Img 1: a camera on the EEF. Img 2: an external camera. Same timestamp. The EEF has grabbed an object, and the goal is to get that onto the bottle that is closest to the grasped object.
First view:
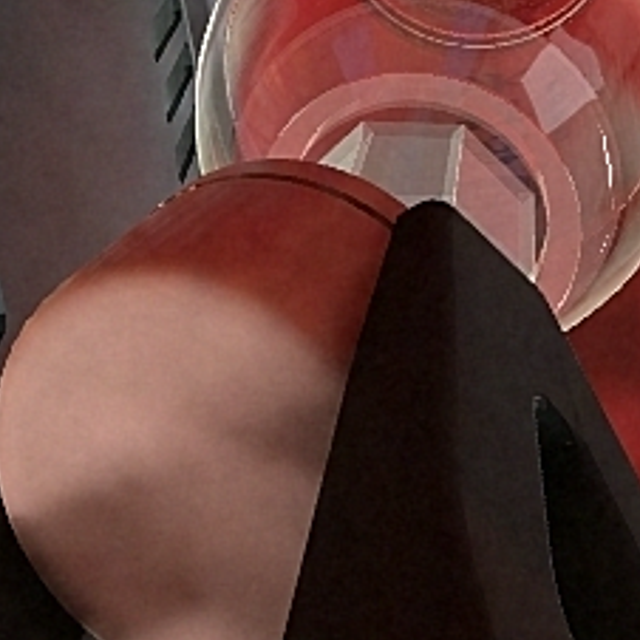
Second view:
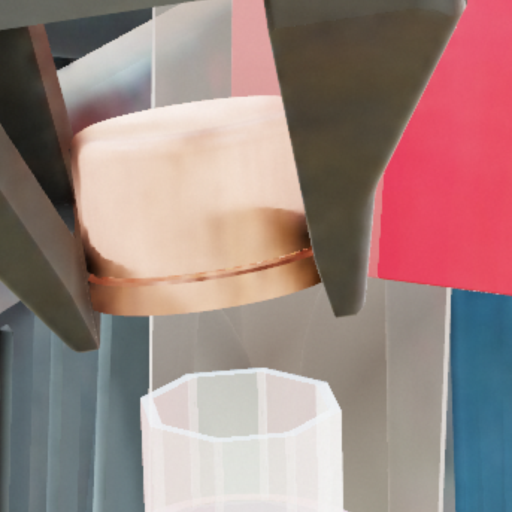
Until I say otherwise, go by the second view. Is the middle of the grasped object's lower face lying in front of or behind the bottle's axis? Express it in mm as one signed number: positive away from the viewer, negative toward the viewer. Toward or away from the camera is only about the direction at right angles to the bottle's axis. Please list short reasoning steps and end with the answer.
The second view: leading end at (213, 286), bottle at (240, 404)
The first view: leading end at (297, 348), bottle at (396, 320)
Let g be the gap along the axis, d the offset away from the second view's camera, and s the offset to the right in the second view
s ≈ -2.7 mm
In the second view it looks 14.1 mm out along the axis: 0.93 g + 0.37 d = 14.1
In the first view it looks 3.6 mm out along the axis: 0.47 g - 0.6 d - 0.65 s = 3.6
Solving: g = 12.5 mm, d = 6.7 mm
=> +6.7
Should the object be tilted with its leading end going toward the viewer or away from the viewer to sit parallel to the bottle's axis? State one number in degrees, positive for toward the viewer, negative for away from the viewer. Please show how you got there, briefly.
If it were straight, the object would be seen about 70° from end-on
It's seen about 80° from end-on
Its back end leans 80 - 70 = 10° away from the viewer, so its leading end points toward the viewer
=> -10
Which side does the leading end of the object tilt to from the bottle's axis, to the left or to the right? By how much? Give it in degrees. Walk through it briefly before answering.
Leading end at (213, 286)
20 mm back along its center line: (188, 121)
If it were straight, that would be at (208, 125)
The difference has a component of 19.7 px to the left
At about 8.54 px/mm, that's 19.7 / 8.54 = 2.3 mm
Its back end leans asin(2.3 / 20) = 7° that way, so its leading end points to the right
=> 7° right
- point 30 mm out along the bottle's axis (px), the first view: (352, 547)
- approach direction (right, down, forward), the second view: [0.04, 0.93, 0.37]
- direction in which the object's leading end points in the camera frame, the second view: [0.15, 0.97, 0.21]
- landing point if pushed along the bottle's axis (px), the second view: (216, 384)
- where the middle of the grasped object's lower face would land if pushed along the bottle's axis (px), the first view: (321, 274)
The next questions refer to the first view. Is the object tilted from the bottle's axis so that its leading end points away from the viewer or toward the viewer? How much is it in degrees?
1° away
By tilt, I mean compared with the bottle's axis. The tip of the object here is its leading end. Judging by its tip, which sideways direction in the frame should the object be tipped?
Left
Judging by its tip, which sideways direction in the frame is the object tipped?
Right
